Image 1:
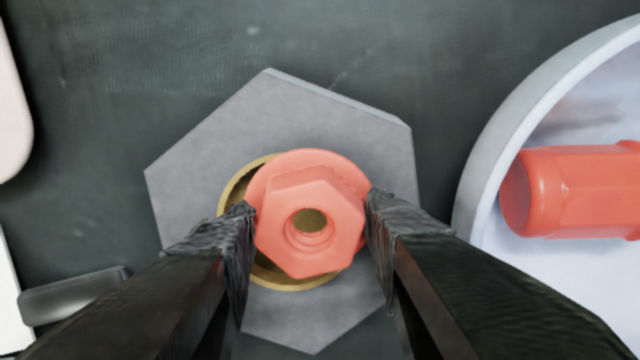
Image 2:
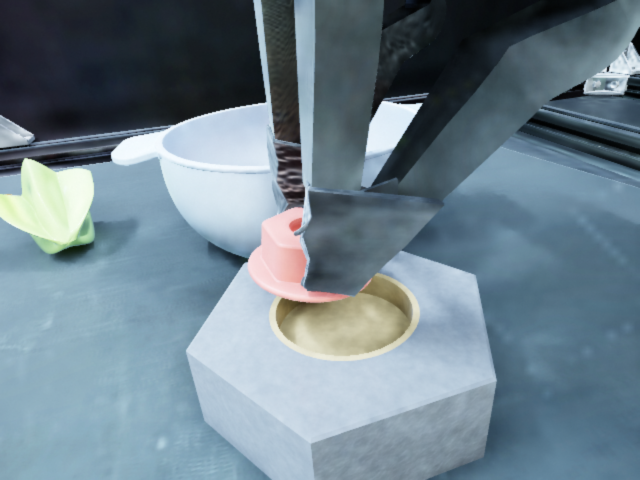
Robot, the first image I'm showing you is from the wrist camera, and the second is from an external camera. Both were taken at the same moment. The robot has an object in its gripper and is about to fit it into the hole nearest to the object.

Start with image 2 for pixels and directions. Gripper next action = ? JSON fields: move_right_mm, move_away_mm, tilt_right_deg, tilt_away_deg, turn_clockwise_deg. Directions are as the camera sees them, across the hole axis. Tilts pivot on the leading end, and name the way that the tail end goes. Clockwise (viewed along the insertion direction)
{"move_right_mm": 8.4, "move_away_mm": -4.7, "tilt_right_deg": -7, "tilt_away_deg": -1, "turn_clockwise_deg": 0}
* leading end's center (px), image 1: [309, 209]
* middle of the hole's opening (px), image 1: [289, 224]
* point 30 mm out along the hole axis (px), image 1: [283, 266]
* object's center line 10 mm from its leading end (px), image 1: [309, 227]
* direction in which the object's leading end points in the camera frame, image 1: [-0.01, -0.36, 0.93]
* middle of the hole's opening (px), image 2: [343, 307]
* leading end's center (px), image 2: [310, 267]
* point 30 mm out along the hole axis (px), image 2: [338, 210]
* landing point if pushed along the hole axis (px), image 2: [313, 300]
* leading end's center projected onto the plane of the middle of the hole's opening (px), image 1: [310, 198]
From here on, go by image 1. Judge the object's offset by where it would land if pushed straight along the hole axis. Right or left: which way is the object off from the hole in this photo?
It's off to the right.
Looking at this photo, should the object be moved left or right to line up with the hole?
It should be moved left.
